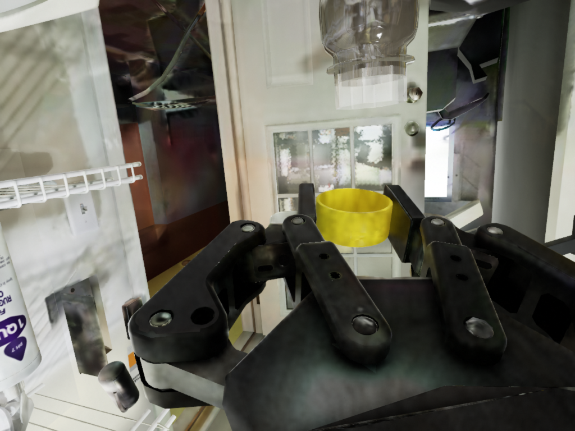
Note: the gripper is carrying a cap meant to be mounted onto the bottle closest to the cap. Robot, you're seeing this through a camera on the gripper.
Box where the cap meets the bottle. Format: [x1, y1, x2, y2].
[240, 50, 470, 280]
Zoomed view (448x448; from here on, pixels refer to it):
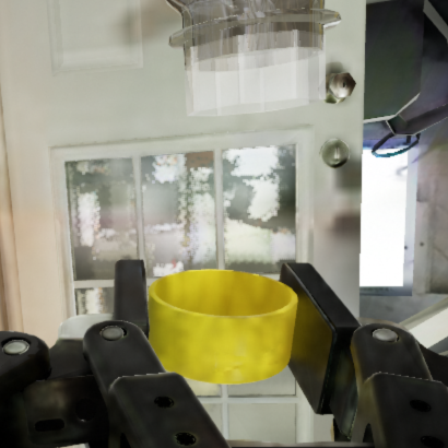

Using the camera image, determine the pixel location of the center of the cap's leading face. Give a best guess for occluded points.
(221, 291)

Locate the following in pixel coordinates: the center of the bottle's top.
(253, 108)

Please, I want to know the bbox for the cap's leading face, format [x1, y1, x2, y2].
[148, 268, 297, 318]

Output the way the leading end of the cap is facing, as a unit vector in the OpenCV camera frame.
[0.00, -0.93, -0.38]

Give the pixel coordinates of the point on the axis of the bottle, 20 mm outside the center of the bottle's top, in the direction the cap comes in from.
(255, 203)

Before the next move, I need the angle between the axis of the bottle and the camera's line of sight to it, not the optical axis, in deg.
86

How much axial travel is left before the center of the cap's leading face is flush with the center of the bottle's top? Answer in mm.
39.9 mm

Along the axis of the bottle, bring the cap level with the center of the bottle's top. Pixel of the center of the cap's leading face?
(216, 113)

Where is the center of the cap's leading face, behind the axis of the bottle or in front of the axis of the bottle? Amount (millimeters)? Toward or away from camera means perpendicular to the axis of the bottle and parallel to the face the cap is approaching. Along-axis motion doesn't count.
Can't tell exactly from this view: somewhere between 1.0 mm in front and 11.0 mm behind. I'd look again from closer, or from another side.

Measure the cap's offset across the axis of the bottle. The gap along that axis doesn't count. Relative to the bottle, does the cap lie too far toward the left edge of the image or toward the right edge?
It lies too far toward the left edge.

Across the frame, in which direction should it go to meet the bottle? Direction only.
right

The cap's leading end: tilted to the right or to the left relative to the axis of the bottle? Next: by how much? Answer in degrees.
6° right

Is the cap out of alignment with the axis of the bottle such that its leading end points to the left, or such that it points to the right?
Right

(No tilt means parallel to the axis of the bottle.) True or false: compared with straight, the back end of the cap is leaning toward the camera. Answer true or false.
false
